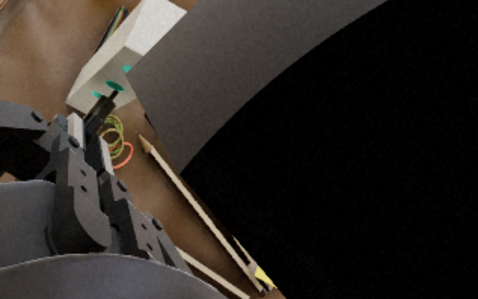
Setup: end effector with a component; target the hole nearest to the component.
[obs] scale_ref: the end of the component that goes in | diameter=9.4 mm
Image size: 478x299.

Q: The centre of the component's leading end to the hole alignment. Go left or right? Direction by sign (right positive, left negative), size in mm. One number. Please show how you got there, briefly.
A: Leading end at (117, 90), hole at (114, 85)
Gap along the axis ≈ 1.9 mm
Pushed straight in, it lands at (119, 86)
Its miss has a component of 4.4 px right
Scale that way ≈ 1.91 px/mm
Offset = 4.4 / 1.91 = 2.3 mm
=> -2.3
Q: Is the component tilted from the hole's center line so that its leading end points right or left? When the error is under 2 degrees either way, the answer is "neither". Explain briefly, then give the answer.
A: Leading end at (117, 90)
20 mm back along its center line: (93, 120)
If it were straight, that would be at (101, 125)
The difference has a component of 9.3 px left
At about 2.02 px/mm, that's 9.3 / 2.02 = 4.6 mm
Its rear end leans asin(4.6 / 20) = 13° that way, so its leading end points right
=> right
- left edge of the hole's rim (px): (105, 81)
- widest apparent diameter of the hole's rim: 20 px
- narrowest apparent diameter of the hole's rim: 6 px
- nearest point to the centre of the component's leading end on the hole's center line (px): (113, 89)
